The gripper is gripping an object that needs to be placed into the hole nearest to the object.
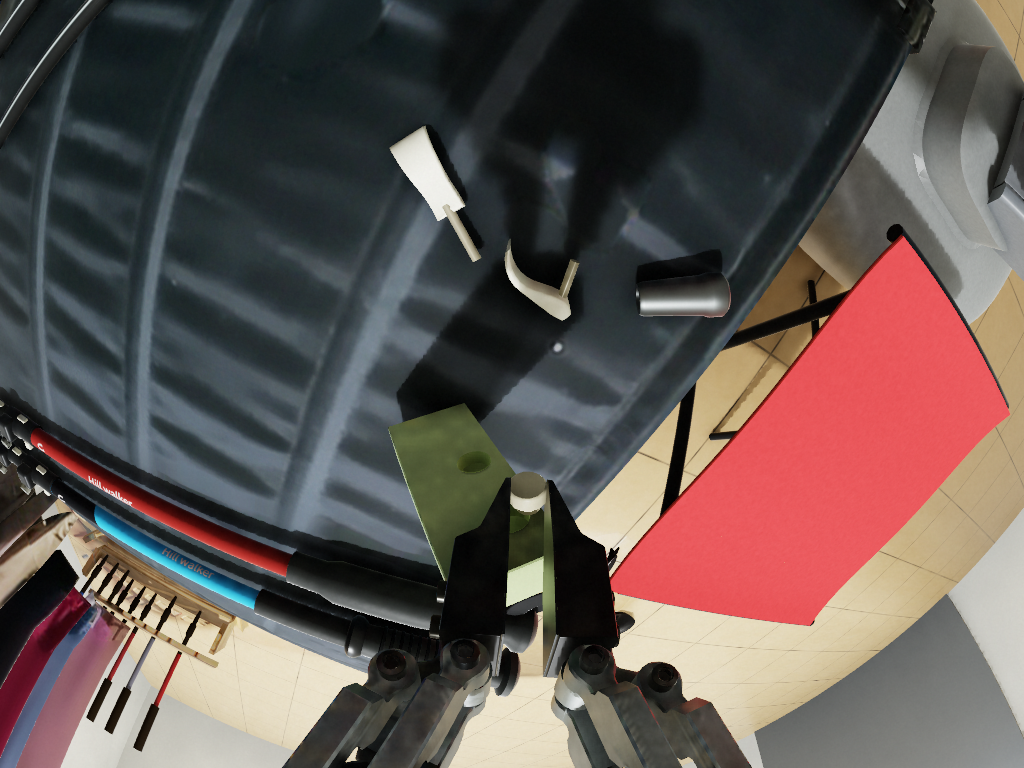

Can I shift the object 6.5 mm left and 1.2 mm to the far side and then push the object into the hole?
No. Swing the object's rear end 2.6° left and 8.6° to the far side, pivoting on its leading end. Then make that move, and slide it straight in.
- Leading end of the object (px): (528,505)
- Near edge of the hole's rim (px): (511,533)
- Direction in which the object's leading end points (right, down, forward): [0.06, 0.80, 0.60]
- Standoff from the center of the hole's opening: 5.6 mm
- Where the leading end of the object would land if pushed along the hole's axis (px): (529,517)
